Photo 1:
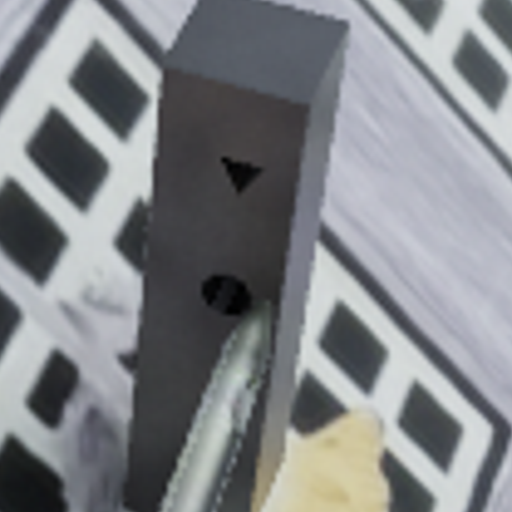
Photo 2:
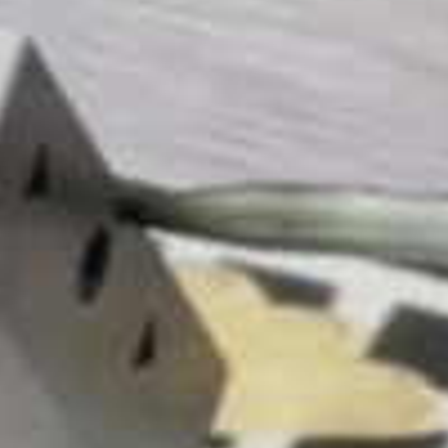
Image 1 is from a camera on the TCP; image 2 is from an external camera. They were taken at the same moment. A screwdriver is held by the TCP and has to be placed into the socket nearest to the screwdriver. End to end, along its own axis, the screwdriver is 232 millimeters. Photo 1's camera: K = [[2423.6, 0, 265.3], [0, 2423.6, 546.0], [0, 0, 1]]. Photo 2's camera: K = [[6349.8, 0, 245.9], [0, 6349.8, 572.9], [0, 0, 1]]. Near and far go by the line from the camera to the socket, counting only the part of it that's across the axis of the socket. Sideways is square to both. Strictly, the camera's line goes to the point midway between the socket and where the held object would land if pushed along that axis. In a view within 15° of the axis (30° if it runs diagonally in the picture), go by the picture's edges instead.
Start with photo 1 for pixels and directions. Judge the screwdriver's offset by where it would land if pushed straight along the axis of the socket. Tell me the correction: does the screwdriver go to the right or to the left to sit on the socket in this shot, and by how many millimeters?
To the left, 5.3 millimeters
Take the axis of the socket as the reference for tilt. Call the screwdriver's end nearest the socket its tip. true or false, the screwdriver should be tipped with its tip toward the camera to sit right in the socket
true
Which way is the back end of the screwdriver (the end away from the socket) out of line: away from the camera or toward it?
Toward it
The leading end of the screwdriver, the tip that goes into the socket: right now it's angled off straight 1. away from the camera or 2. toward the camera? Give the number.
1
